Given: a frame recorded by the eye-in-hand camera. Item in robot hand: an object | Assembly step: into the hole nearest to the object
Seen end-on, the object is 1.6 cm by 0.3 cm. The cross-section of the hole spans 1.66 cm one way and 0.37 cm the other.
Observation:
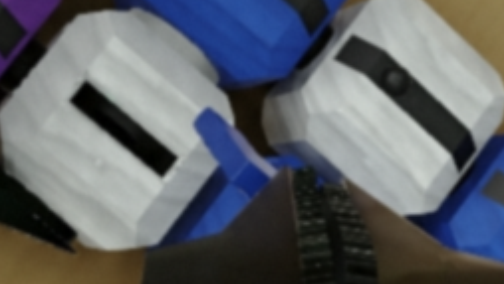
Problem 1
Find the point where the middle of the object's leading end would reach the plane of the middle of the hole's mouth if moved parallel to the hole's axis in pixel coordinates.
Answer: (180, 157)
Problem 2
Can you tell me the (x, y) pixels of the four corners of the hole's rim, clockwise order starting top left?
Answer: (86, 79), (179, 157), (162, 178), (69, 101)
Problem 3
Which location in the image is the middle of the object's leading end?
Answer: (243, 149)
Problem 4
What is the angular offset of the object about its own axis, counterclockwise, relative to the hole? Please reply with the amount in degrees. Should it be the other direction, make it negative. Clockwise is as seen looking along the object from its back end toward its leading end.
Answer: 2
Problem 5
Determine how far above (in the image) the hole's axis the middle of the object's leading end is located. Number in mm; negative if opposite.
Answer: -3.8
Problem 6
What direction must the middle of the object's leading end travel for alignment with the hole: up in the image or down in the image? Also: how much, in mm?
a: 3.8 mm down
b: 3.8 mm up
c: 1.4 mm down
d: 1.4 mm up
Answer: b
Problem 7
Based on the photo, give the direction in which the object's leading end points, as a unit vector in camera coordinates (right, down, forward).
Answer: [-0.27, -0.42, 0.86]
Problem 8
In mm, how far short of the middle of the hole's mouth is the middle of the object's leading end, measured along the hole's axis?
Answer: Hard to tell from nearly end-on: about 27 to 46 mm. A side view would help.
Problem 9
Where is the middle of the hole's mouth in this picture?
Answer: (125, 129)
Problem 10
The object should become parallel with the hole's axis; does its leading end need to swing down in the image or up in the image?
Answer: down
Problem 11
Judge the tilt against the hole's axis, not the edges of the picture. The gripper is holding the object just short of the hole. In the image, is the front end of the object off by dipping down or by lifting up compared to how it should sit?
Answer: up
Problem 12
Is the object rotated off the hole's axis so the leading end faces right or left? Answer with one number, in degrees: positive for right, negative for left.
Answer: 2
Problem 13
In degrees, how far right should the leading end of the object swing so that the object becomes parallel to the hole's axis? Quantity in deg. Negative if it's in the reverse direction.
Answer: -2
